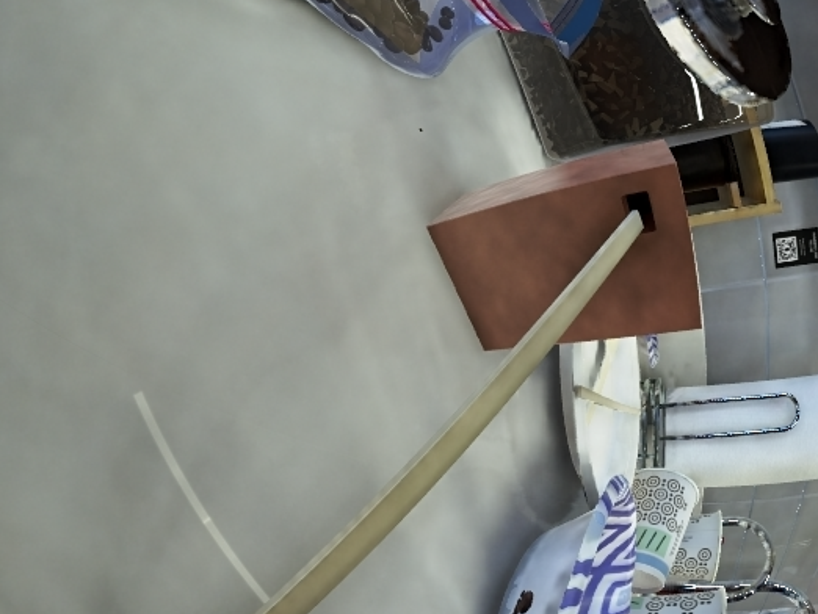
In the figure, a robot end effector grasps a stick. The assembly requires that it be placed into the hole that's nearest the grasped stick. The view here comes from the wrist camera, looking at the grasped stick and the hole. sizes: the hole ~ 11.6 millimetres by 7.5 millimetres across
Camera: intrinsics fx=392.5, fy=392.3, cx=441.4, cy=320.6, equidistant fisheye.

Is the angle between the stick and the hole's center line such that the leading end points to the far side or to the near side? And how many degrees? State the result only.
8° to the near side
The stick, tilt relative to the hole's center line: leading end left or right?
right
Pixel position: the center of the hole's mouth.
[639, 213]
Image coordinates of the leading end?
[637, 219]
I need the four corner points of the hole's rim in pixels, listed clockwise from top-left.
[620, 196], [647, 190], [656, 231], [630, 235]
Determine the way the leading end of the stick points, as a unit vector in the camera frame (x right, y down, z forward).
[0.64, -0.62, 0.44]
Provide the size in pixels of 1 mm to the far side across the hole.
3.5
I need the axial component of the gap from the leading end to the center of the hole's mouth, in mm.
3.2
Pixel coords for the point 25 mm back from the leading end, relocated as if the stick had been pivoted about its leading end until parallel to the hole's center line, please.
[638, 262]
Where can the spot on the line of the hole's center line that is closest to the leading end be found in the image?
[639, 217]
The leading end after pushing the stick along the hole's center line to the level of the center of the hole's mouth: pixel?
[637, 215]
